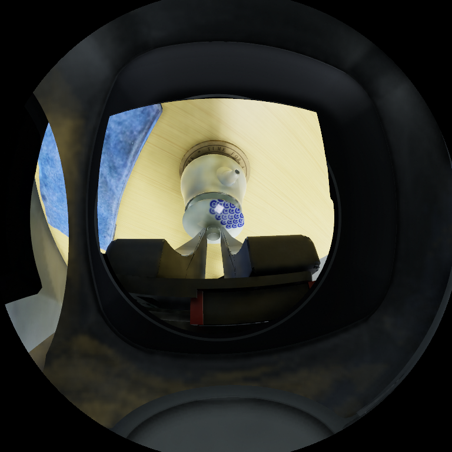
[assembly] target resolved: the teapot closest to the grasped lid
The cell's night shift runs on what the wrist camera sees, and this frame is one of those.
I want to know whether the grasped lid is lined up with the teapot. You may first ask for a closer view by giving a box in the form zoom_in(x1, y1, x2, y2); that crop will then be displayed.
zoom_in(160, 160, 260, 260)
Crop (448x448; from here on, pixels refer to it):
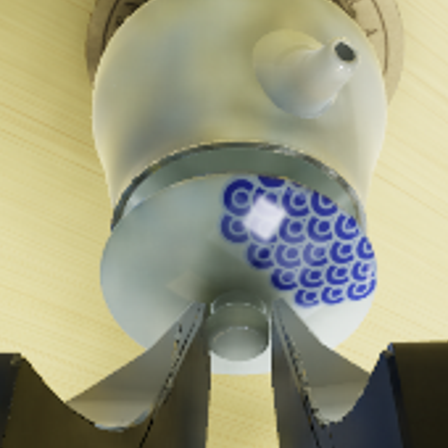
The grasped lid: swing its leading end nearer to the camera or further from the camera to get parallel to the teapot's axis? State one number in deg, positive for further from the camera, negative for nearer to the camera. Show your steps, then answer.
If it were straight, the grasped lid would be seen about 48° from end-on
It's seen about 43° from end-on
Its rear end leans 48 - 43 = 5° nearer to the camera, so its leading end points further from the camera
Answer: -5
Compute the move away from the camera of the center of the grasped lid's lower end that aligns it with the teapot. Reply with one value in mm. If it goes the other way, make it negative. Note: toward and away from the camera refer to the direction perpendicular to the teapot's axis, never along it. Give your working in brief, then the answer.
Leading end at (238, 254), teapot at (239, 242)
Gap along the axis ≈ 3.8 mm
Pushed straight in, it lands at (238, 242)
Its miss has a component of 0.1 px further from the camera
Scale that way ≈ 2.81 px/mm
Offset = 0.1 / 2.81 = 0.0 mm
Answer: 0.0
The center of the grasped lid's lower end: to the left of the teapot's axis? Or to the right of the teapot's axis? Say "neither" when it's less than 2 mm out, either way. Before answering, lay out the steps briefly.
Leading end at (238, 254), teapot at (239, 242)
Gap along the axis ≈ 3.8 mm
Pushed straight in, it lands at (238, 242)
Its miss has a component of 0.5 px to the left
Scale that way ≈ 4.15 px/mm
Offset = 0.5 / 4.15 = 0.1 mm
Answer: neither
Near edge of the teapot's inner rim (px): (239, 149)
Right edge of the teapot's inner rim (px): (359, 241)
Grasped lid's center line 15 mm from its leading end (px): (238, 299)
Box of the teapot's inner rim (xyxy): [119, 149, 358, 314]
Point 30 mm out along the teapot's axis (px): (240, 345)
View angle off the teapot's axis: 47°
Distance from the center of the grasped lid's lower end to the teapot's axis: 0.1 mm
